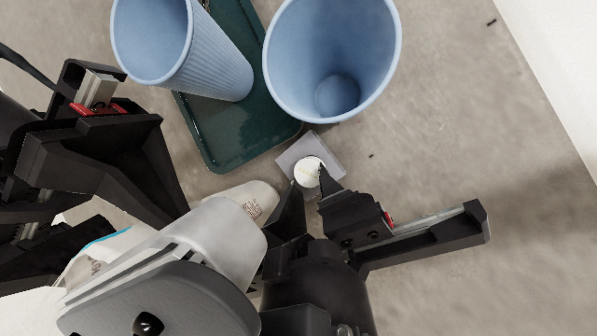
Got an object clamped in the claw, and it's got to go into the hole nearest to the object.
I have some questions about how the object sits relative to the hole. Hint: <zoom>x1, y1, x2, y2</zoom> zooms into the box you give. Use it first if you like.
<zoom>260, 110, 360, 210</zoom>
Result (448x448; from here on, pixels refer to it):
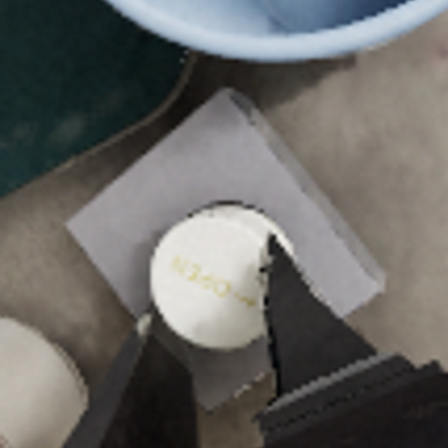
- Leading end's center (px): [232, 269]
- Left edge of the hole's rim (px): [166, 263]
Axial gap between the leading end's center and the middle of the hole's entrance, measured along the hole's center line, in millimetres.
Hard to tell from nearly end-on: about 0 to 16 mm. A look from the side would help.
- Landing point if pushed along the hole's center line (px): [241, 264]
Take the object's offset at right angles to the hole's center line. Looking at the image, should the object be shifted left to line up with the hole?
Yes
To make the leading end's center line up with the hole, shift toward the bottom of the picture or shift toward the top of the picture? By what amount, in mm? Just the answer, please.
Down, 0.3 mm
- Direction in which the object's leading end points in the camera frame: [0.35, -0.20, 0.91]
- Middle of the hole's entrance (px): [228, 265]
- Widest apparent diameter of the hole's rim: 129 px
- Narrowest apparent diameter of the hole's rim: 124 px
